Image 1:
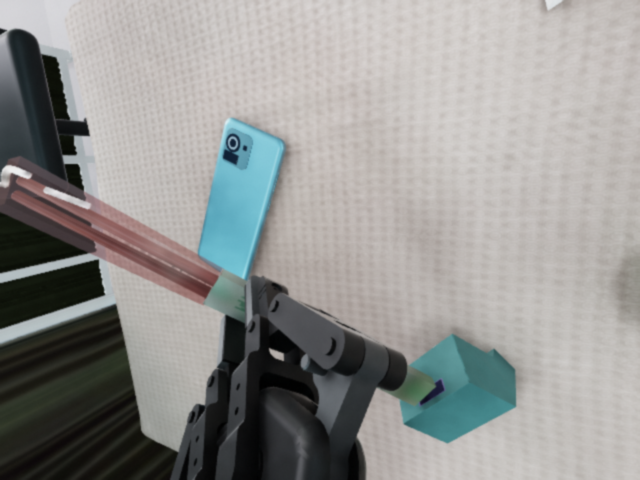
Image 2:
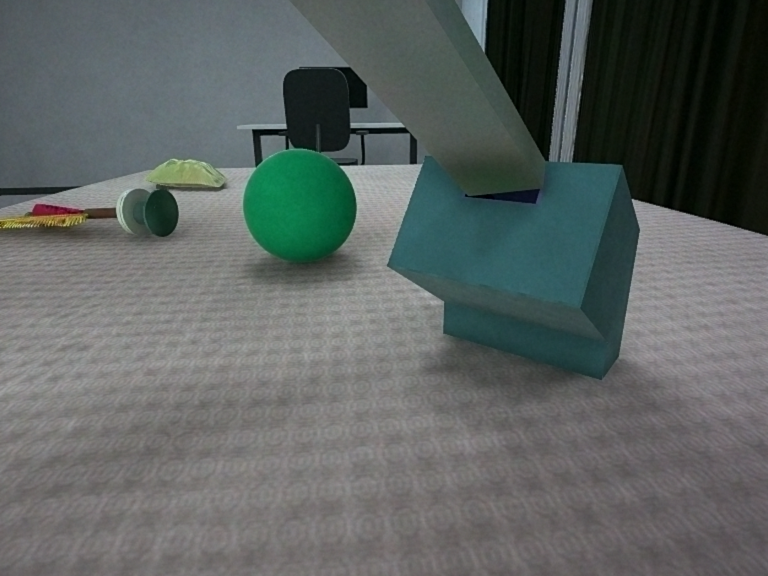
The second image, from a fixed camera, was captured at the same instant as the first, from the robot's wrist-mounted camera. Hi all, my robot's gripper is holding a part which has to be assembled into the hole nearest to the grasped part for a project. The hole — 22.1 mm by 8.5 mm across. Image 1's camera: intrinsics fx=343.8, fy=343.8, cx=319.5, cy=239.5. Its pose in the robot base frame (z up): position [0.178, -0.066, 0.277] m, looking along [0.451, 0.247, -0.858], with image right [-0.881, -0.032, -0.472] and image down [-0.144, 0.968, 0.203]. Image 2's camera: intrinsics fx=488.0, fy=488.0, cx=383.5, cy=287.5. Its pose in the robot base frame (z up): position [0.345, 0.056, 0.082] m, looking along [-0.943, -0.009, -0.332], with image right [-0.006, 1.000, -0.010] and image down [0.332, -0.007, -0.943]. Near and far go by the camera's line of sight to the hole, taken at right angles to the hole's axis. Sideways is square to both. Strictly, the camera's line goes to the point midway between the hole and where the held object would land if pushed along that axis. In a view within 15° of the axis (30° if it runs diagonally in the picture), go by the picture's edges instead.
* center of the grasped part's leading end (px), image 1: (423, 391)
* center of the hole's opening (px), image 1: (430, 392)
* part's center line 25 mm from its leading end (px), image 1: (395, 377)
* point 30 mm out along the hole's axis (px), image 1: (397, 376)
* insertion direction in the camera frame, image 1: [0.82, 0.49, 0.29]
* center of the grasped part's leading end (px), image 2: (505, 179)
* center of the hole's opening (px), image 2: (502, 186)
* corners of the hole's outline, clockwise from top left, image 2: (473, 171), (544, 175), (535, 203), (464, 196)
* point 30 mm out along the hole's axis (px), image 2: (461, 130)
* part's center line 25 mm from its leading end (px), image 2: (470, 131)
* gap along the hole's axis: 4.5 mm
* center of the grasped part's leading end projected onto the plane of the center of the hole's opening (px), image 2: (510, 187)
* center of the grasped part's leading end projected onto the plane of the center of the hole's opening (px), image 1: (428, 394)

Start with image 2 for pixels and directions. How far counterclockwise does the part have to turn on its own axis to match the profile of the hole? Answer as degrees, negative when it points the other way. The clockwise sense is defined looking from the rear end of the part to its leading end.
-11

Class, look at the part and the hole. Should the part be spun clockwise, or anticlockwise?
clockwise

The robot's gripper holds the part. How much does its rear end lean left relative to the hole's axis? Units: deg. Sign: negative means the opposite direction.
1

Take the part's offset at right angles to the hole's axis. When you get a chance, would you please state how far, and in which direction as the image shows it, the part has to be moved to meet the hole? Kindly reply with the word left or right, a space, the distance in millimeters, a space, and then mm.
left 1.8 mm

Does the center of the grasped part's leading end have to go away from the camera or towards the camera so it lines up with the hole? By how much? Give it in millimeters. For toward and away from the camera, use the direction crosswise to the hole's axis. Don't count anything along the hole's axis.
1.7 mm away

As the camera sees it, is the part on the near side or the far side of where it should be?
the near side
